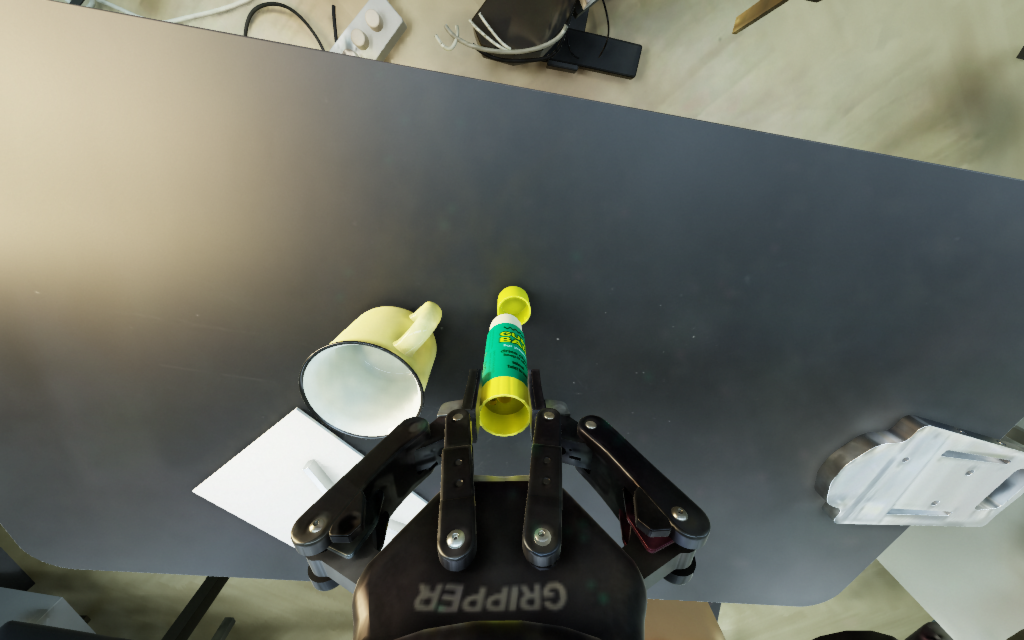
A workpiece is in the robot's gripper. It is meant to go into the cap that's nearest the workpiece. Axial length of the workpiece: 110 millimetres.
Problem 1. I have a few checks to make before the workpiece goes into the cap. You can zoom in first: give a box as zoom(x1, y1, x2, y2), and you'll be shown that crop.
zoom(440, 270, 560, 390)
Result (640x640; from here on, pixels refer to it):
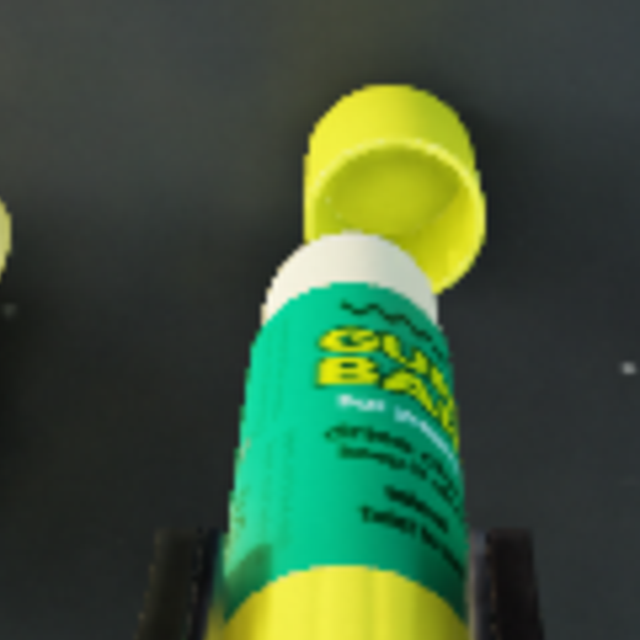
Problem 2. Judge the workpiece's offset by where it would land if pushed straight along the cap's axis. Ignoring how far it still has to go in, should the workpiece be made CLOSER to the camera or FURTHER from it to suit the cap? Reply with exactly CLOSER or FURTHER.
CLOSER
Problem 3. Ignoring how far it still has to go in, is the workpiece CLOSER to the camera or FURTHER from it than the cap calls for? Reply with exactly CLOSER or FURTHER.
FURTHER
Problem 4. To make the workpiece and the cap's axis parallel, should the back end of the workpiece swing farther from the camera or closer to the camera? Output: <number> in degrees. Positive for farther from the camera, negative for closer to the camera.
0
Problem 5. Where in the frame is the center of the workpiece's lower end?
(351, 301)
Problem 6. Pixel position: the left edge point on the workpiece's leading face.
(274, 304)
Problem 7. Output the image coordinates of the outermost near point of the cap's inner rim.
(391, 145)
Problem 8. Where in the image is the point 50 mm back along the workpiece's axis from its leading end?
(348, 467)
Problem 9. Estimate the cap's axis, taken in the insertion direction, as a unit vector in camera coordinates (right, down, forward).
[-0.02, -0.42, 0.91]
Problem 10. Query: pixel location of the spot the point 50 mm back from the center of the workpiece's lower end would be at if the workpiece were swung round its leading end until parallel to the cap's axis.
(354, 465)
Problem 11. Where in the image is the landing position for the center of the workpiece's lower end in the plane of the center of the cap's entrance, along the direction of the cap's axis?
(350, 250)
